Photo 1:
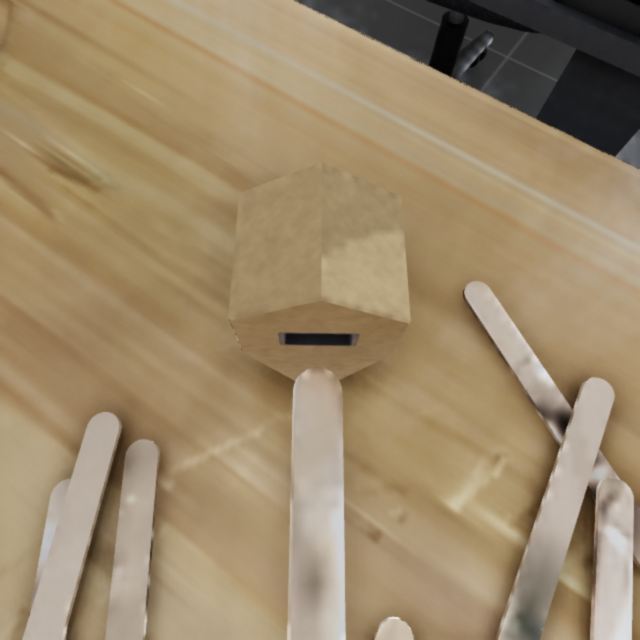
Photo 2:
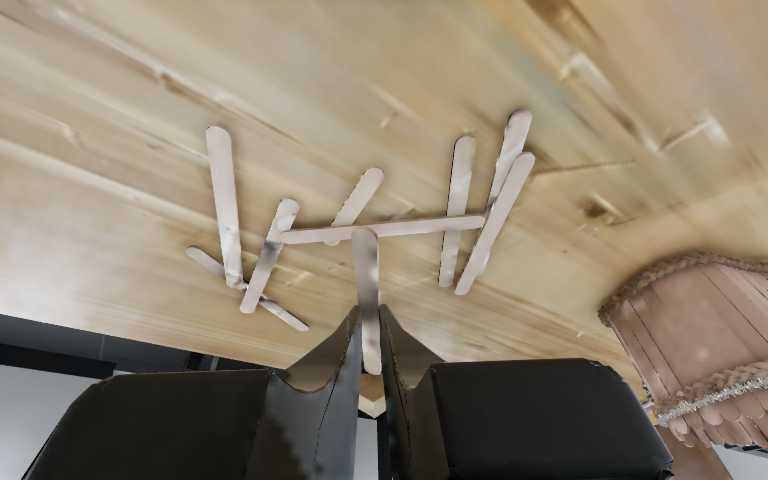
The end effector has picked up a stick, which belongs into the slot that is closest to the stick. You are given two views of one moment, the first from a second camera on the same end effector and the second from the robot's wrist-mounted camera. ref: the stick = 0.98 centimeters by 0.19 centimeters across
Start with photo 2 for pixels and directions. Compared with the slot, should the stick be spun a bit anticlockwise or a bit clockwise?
anticlockwise

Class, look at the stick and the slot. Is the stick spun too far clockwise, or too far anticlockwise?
clockwise

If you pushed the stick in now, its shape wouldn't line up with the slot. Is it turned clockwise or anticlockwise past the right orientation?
It's turned clockwise past it.

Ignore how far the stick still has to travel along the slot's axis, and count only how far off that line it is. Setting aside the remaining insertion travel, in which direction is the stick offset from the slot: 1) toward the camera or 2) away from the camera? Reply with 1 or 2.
1

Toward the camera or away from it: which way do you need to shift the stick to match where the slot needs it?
Away

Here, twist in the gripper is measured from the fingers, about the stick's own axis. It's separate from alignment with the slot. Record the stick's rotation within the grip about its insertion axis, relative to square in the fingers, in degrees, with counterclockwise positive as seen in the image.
-19°

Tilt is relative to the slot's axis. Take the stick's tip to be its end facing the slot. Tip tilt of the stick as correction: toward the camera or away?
As correction, the tip should be tilted 3° away from the camera.

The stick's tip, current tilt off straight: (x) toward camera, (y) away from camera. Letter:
x

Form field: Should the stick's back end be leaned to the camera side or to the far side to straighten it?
The back end should be leaned 3° to the camera side.
